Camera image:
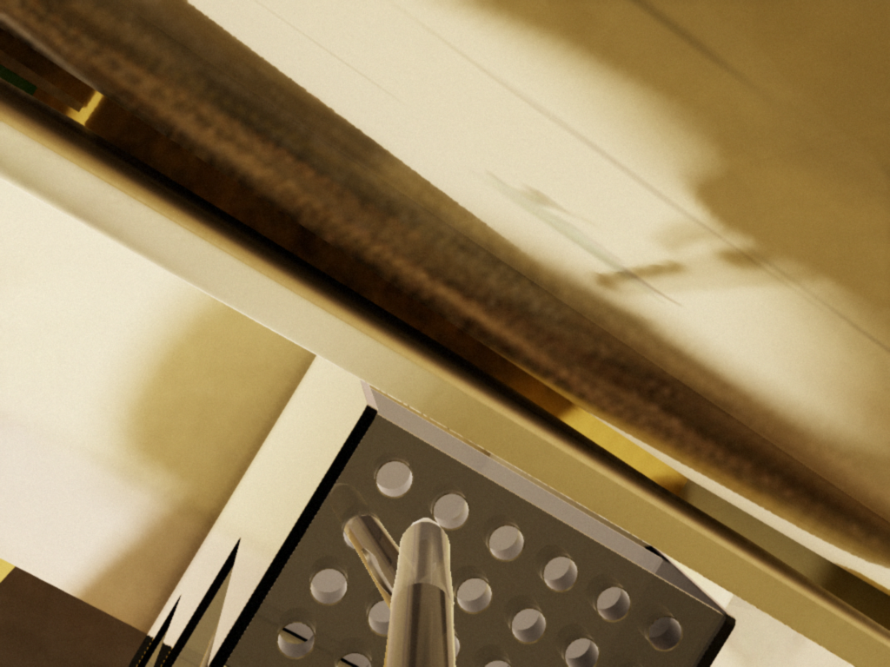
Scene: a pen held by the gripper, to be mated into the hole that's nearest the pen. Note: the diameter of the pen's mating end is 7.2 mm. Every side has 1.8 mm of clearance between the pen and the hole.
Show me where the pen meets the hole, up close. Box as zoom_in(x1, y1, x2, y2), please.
zoom_in(290, 370, 500, 580)
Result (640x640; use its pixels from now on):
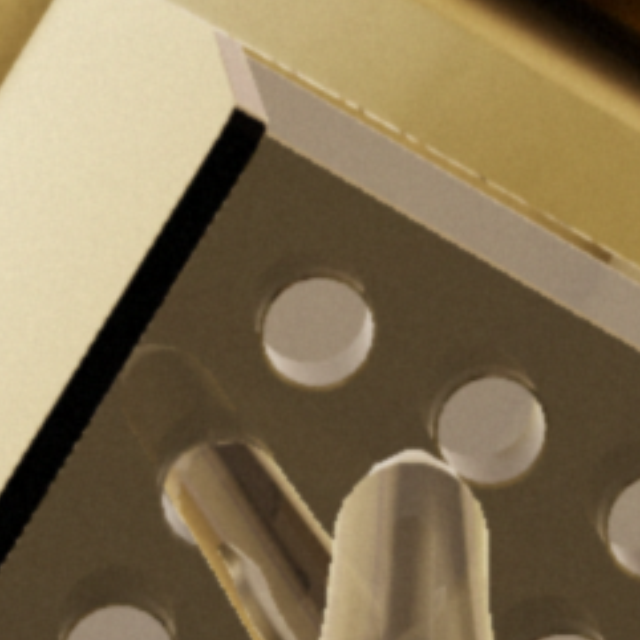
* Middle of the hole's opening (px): (318,332)
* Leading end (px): (413,470)
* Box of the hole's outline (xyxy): [263, 278, 372, 385]
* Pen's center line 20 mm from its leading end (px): (410,550)
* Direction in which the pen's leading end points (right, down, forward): [-0.01, -0.07, 1.00]
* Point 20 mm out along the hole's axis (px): (338,384)
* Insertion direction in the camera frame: [-0.15, -0.09, 0.99]
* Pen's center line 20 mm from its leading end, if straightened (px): (450,554)
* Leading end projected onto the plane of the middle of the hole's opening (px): (323,266)

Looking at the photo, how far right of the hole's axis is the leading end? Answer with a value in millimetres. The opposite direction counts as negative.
1

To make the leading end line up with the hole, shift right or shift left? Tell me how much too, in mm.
Left, 1 mm

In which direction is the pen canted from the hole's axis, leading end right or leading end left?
Right

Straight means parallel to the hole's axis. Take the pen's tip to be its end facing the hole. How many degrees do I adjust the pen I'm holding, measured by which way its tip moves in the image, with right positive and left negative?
-8°

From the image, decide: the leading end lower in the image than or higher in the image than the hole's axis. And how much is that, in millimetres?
Higher, 7 mm

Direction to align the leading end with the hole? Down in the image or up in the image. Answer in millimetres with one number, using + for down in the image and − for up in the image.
7

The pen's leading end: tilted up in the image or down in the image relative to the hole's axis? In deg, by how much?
Down, 1 deg

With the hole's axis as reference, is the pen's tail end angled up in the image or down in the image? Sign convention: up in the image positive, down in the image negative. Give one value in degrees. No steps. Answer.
1
